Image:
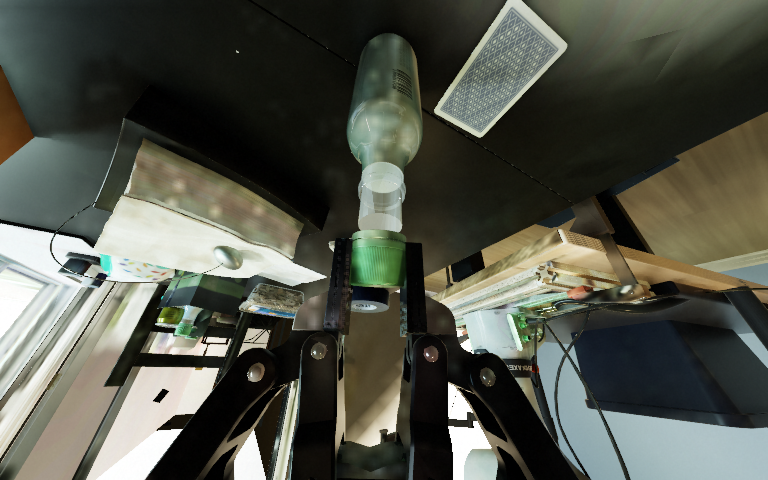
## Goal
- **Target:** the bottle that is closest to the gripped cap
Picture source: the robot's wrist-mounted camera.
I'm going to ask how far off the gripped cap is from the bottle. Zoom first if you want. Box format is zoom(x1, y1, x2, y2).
zoom(320, 180, 450, 310)
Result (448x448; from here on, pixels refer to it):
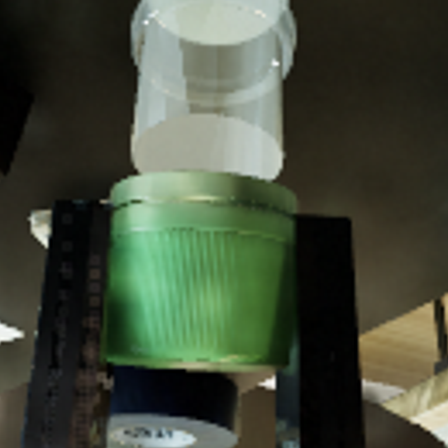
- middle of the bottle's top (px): (207, 160)
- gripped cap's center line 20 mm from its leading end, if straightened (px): (198, 335)
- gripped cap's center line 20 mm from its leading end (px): (197, 345)
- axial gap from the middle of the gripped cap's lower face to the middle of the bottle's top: 5.0 mm
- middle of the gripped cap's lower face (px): (204, 196)
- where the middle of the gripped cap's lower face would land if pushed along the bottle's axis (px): (206, 165)
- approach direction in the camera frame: [0.03, -0.86, 0.51]

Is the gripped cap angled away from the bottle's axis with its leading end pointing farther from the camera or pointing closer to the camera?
closer

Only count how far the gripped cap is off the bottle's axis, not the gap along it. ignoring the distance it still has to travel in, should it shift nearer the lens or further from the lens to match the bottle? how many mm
nearer the lens, 1.3 mm
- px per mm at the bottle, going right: 7.3
